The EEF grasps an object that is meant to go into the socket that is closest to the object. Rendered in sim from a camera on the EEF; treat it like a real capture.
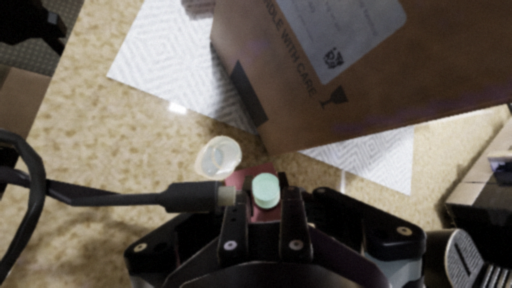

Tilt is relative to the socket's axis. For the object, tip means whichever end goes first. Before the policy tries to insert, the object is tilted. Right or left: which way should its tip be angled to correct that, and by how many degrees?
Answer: Left, 4 degrees
